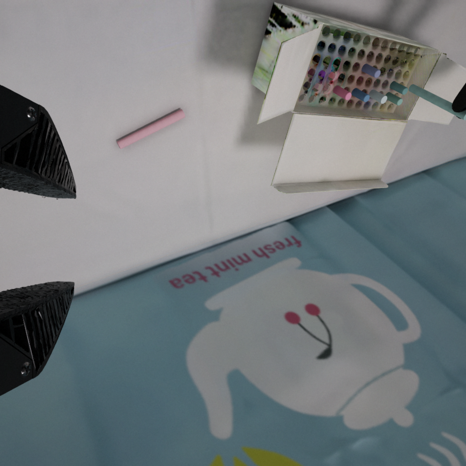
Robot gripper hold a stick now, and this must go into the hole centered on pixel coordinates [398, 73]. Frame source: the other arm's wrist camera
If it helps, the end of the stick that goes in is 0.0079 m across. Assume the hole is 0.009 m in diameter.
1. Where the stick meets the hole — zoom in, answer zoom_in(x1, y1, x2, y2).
zoom_in(350, 20, 450, 120)
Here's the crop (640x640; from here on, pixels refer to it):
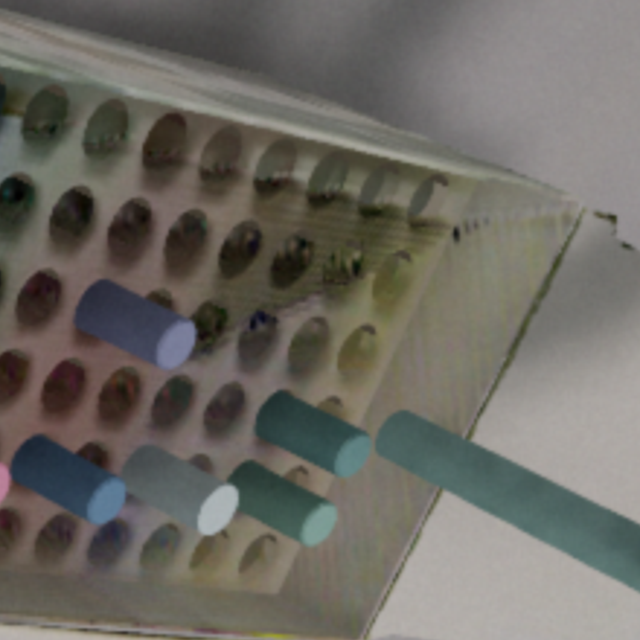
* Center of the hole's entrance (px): (307, 342)
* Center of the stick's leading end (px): (391, 432)
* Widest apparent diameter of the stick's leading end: 54 px
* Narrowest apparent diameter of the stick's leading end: 27 px
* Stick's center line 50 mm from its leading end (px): (636, 556)
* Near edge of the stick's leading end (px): (379, 426)
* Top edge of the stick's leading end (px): (405, 409)
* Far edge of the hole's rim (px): (322, 349)
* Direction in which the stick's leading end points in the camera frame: [-0.47, -0.60, 0.64]
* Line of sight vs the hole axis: 53.6 deg
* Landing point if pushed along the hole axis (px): (277, 377)
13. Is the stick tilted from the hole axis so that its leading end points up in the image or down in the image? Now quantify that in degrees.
Up, 0.9 deg
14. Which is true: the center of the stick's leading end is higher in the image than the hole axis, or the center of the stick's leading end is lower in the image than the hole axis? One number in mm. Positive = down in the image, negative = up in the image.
6.8
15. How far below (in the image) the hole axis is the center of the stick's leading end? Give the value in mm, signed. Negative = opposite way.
6.8
